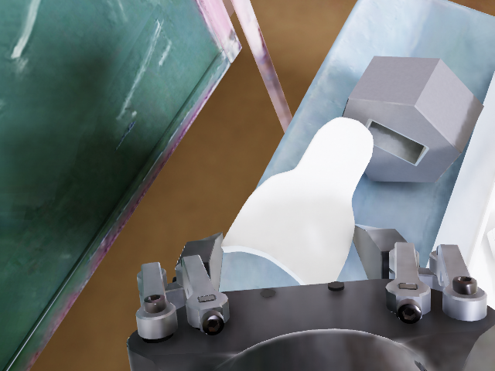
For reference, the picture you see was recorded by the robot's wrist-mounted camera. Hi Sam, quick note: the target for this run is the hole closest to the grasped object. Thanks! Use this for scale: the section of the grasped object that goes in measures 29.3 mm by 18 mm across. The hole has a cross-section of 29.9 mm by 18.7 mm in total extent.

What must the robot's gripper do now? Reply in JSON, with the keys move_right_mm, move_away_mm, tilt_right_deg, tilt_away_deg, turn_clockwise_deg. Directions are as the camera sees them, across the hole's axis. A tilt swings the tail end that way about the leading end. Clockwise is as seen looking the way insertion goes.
{"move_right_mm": 20.3, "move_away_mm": 0.8, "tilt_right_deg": 0, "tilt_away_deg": -8, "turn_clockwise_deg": -1}
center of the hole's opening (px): (393, 142)
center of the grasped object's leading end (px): (355, 127)
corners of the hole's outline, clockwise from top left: (370, 119), (427, 147), (414, 164), (362, 138)
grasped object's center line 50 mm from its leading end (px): (307, 209)
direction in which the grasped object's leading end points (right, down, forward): [0.52, -0.83, 0.22]
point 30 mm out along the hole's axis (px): (367, 189)
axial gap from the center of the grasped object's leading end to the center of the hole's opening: 3 mm
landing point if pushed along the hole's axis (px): (357, 123)
